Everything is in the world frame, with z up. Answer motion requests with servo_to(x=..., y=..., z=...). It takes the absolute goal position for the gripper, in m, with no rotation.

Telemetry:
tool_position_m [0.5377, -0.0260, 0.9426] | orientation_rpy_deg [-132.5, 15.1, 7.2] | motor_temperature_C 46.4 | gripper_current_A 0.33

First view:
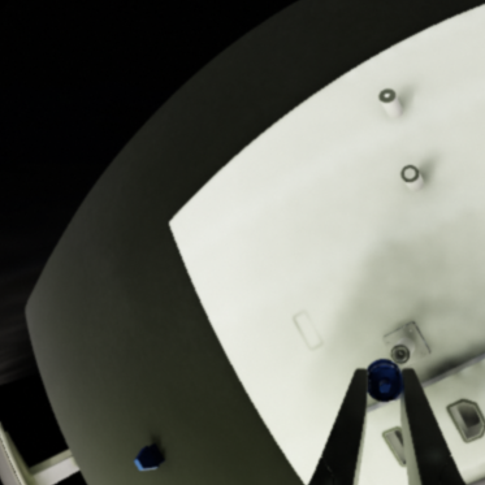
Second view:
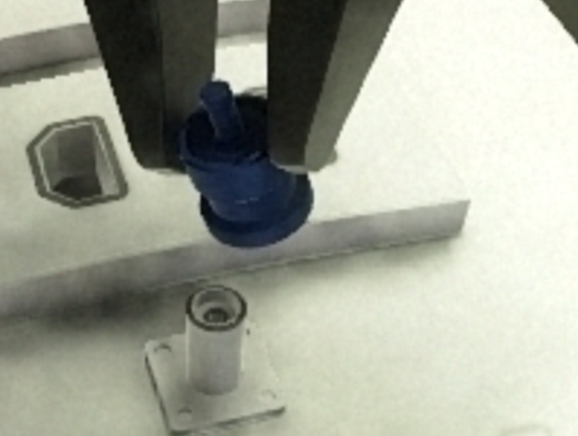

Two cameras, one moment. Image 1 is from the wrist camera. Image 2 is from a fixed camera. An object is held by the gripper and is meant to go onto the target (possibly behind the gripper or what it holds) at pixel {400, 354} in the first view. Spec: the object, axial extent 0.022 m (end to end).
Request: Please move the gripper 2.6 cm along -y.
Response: servo_to(x=0.5377, y=-0.0520, z=0.9426)
